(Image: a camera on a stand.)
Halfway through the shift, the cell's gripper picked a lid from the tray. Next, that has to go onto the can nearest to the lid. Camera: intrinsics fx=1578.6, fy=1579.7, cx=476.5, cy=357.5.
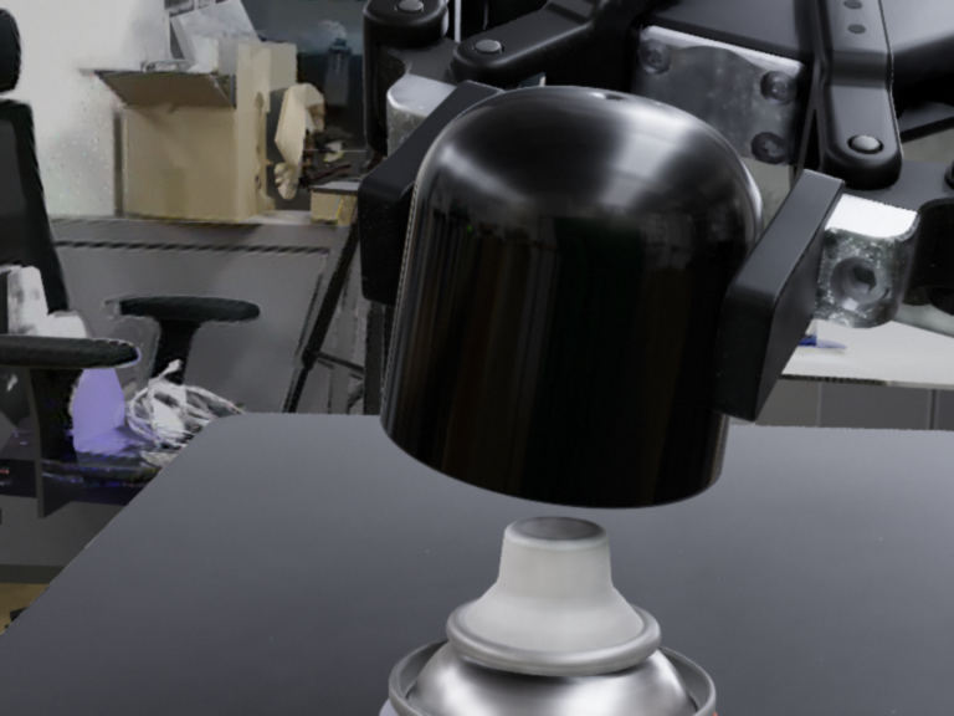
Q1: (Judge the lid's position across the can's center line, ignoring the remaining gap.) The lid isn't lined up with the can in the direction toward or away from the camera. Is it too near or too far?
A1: Too far
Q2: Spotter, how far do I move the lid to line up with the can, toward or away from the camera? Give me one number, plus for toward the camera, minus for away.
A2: +9.6 mm
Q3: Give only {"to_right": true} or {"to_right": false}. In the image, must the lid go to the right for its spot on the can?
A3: {"to_right": true}
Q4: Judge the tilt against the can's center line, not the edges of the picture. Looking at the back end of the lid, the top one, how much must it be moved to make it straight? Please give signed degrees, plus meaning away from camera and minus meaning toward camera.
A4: +8.9°
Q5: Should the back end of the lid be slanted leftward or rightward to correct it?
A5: It should be slanted leftward.
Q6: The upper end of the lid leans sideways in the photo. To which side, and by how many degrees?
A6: Right, 7.4°
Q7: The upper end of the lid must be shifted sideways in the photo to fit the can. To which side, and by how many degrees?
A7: Left, 7.4°
